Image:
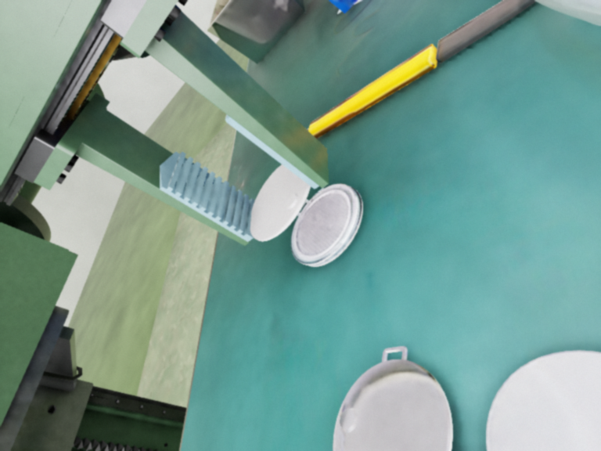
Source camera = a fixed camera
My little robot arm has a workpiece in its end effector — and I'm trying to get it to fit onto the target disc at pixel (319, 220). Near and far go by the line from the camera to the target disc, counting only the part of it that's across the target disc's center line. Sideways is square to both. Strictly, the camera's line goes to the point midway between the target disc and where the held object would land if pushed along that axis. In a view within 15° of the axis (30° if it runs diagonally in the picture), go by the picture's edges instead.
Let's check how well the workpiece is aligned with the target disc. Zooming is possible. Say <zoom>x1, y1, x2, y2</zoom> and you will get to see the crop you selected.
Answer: <zoom>250, 120, 420, 290</zoom>
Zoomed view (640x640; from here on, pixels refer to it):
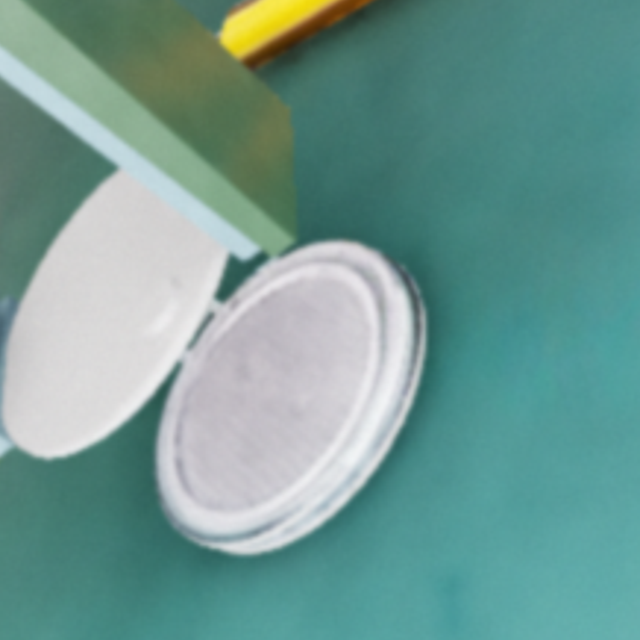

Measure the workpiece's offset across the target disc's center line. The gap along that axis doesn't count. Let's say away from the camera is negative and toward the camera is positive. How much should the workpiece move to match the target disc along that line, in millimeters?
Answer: +4 mm

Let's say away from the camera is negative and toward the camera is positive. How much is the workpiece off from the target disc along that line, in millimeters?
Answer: -4 mm

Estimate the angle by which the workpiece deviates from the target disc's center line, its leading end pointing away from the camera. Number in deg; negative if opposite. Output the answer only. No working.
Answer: -1
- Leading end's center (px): (121, 282)
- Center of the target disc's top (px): (260, 378)
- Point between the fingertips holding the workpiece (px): (125, 293)
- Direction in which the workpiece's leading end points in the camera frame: [0.74, 0.44, 0.51]
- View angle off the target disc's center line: 56°
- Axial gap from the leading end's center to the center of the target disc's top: 22 mm
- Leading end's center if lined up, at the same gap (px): (133, 294)
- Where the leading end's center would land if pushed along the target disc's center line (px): (247, 365)
